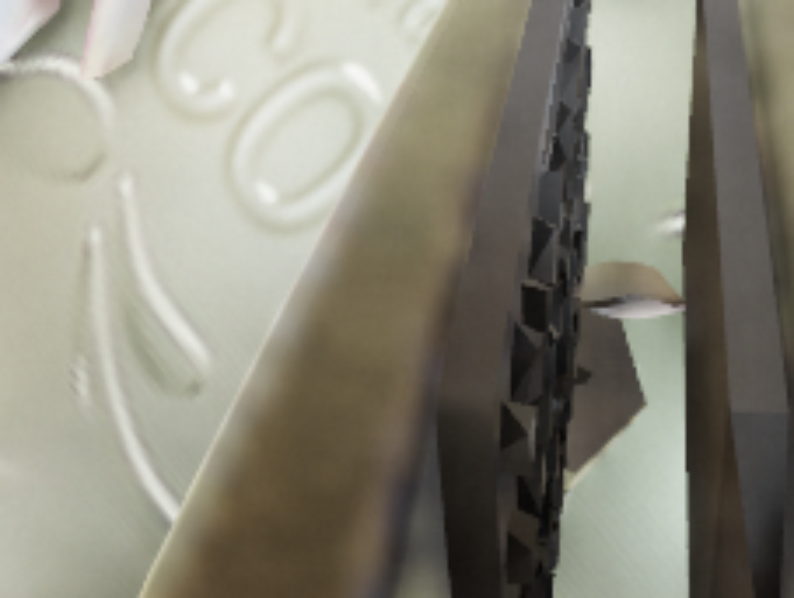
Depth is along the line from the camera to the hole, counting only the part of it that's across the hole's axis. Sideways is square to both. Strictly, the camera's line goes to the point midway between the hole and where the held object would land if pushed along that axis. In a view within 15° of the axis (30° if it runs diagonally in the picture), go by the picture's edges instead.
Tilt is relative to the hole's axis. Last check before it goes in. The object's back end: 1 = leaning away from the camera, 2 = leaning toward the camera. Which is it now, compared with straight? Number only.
2
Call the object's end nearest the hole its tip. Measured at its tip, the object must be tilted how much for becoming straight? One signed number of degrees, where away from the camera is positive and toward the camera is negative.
-28°
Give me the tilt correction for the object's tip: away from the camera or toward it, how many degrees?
Toward the camera, 28°
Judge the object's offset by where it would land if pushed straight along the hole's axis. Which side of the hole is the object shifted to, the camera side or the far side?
The far side, 4.0 mm.
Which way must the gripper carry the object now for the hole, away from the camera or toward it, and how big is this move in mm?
Toward the camera, 4.0 mm.
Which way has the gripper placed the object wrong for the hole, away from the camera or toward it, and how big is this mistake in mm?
Away from the camera, 4.0 mm.
